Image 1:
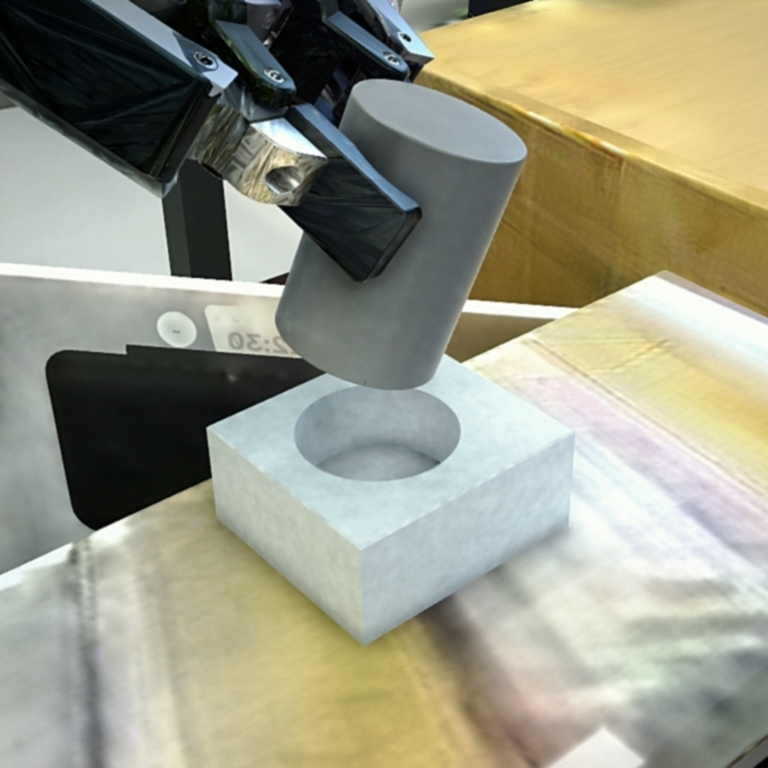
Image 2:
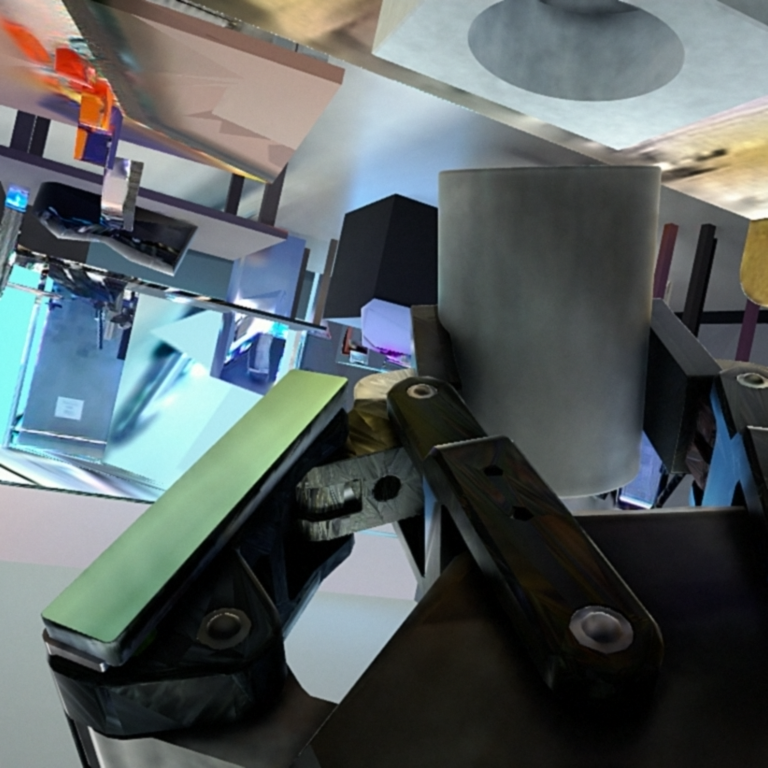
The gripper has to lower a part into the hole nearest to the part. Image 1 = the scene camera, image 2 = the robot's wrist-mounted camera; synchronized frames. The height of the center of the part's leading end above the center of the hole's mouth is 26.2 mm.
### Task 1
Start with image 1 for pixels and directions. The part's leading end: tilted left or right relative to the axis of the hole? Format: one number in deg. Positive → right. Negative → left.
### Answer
-20
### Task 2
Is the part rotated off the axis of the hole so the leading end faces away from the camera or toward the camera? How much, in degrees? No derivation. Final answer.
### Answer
3 degrees toward
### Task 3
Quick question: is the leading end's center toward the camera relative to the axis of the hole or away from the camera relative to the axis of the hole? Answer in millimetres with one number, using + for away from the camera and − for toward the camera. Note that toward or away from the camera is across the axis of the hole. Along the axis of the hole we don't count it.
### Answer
2
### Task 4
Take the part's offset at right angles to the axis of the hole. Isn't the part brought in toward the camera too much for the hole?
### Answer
No
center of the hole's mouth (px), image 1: (377, 430)
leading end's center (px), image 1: (356, 342)
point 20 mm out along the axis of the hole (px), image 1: (375, 365)
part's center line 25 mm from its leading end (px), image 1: (388, 256)
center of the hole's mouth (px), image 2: (572, 53)
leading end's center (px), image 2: (546, 168)
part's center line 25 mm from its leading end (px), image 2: (542, 294)
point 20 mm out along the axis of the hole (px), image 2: (552, 148)
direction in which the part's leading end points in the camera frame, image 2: [-0.02, -0.97, -0.25]
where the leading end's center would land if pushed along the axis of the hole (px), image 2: (573, 41)
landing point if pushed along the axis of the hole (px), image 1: (359, 426)
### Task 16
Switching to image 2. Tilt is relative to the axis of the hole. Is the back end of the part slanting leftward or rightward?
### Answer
It slants rightward.
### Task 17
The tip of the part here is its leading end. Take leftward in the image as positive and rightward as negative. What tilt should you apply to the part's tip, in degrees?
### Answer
-10°
